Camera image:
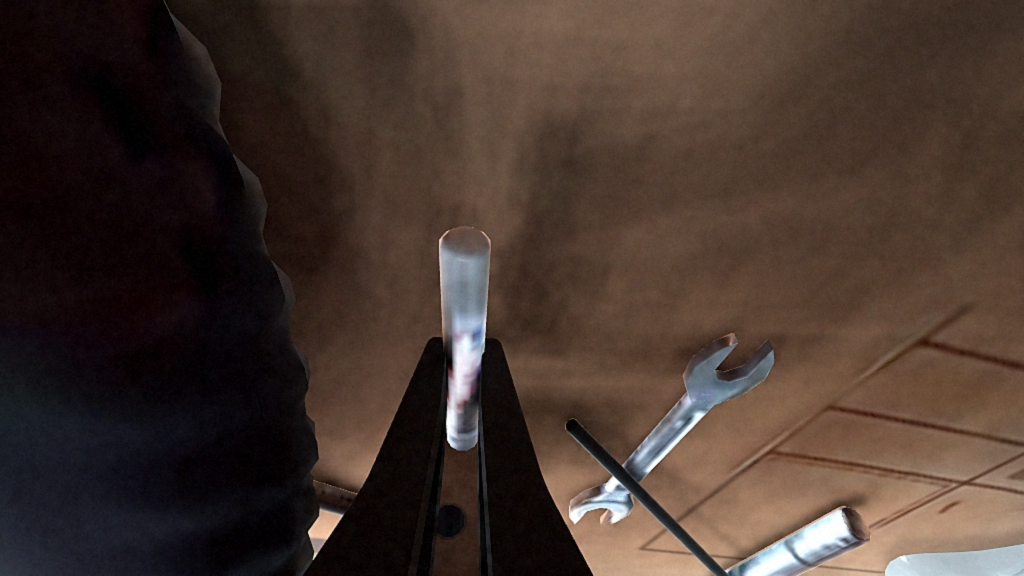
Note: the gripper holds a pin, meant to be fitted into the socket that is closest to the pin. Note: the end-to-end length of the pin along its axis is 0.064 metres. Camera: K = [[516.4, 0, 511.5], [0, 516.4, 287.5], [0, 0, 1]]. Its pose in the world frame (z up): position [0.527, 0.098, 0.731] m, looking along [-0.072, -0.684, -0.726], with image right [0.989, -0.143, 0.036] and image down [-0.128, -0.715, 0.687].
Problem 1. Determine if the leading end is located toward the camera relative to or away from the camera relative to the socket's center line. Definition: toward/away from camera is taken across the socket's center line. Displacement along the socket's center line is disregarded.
away
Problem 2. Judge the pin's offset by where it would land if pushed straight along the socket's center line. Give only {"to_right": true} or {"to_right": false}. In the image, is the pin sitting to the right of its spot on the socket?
{"to_right": true}
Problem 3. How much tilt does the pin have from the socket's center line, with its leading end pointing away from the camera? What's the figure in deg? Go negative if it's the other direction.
+6
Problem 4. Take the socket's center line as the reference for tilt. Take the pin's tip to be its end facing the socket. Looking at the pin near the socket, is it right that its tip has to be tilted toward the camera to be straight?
Yes
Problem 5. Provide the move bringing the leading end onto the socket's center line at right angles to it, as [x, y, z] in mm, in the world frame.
[-2.4, 0.6, 8.7]
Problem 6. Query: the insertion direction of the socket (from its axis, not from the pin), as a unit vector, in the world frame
[-0.24, -0.97, 0.00]
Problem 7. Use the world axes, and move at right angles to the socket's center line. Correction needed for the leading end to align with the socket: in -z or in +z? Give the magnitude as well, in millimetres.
+z, 8.7 mm
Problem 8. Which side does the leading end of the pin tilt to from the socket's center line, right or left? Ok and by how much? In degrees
right, 1 deg
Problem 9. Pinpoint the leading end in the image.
[462, 437]
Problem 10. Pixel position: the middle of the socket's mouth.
[448, 520]
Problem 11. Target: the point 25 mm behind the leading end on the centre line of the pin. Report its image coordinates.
[463, 382]
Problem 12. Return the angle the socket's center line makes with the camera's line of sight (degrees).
22 deg
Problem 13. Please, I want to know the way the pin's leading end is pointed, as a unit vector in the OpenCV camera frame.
[-0.08, 0.65, 0.75]
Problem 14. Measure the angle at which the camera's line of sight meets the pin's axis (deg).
25 deg
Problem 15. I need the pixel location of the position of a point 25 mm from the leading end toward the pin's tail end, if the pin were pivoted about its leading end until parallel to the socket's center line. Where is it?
[466, 371]
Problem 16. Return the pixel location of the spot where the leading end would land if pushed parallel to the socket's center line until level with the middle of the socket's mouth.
[460, 487]
